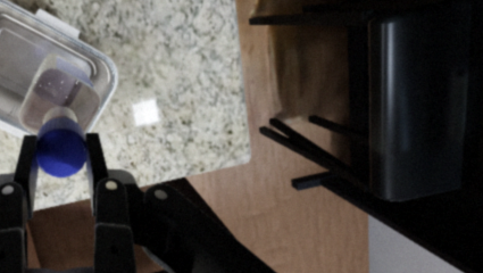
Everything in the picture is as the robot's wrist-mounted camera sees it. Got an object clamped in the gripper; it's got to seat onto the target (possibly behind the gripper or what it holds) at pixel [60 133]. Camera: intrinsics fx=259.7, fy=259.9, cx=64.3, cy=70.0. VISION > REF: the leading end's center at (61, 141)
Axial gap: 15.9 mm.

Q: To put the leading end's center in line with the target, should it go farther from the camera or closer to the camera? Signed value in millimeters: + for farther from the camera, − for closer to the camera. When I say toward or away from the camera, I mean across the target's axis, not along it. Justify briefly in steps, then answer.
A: Leading end at (61, 141), target at (60, 133)
Gap along the axis ≈ 15.9 mm
Pushed straight on, it lands at (60, 130)
Its miss has a component of 2.8 px closer to the camera
Scale that way ≈ 1.38 px/mm
Offset = 2.8 / 1.38 = 2.0 mm
Answer: 2.0

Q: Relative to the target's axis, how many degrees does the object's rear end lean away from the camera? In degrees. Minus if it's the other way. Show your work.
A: Leading end at (61, 141)
10 mm back along its center line: (61, 148)
If it were straight, that would be at (61, 148)
The difference has a component of 0.1 px farther from the camera
At about 1.59 px/mm, that's 0.1 / 1.59 = 0.1 mm
Its rear end leans asin(0.1 / 10) = 1° that way, so its leading end points closer to the camera
Answer: 1

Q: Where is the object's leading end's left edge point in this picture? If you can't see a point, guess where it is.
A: (36, 141)

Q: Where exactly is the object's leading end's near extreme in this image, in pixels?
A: (60, 117)

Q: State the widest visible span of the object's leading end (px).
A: 50

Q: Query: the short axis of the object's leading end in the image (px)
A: 46

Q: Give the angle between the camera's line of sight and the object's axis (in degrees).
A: 26

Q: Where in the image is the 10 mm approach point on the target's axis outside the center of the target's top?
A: (60, 140)

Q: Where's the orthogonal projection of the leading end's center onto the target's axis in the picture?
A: (60, 144)
